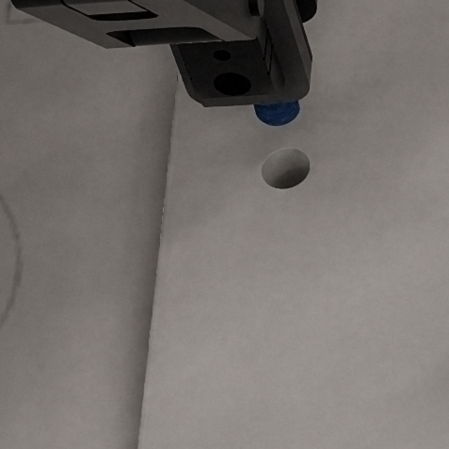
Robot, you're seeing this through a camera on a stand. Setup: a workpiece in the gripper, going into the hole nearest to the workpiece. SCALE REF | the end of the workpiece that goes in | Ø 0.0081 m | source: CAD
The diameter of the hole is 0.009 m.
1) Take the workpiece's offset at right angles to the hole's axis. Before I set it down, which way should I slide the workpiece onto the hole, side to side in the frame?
Left
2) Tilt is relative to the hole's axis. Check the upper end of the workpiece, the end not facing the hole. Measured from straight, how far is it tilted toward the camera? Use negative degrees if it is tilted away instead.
-3°
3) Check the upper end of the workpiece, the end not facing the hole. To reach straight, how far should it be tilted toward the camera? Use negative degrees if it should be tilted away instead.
3°
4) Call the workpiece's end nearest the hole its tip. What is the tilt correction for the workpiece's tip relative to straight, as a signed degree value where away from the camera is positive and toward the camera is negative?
+3°
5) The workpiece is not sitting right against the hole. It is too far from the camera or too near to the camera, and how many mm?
Too far from the camera, by 6 mm.
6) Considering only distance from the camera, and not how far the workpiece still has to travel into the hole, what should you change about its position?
Move it closer to the camera
